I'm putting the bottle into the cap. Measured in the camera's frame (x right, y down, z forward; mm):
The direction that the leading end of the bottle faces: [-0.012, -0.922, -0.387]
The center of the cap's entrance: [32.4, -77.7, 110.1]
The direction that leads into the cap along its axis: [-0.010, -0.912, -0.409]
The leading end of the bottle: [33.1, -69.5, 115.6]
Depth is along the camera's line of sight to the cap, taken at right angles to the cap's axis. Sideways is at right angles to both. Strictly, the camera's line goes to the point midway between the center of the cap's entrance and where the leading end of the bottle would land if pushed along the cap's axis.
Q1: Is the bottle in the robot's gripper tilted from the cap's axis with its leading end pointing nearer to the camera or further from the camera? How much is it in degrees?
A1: 1° further
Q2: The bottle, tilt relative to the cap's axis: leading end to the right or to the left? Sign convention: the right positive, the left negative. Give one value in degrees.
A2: 0
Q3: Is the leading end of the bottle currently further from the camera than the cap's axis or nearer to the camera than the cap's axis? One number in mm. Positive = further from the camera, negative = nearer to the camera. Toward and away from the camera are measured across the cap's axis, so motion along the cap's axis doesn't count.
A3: 1.7
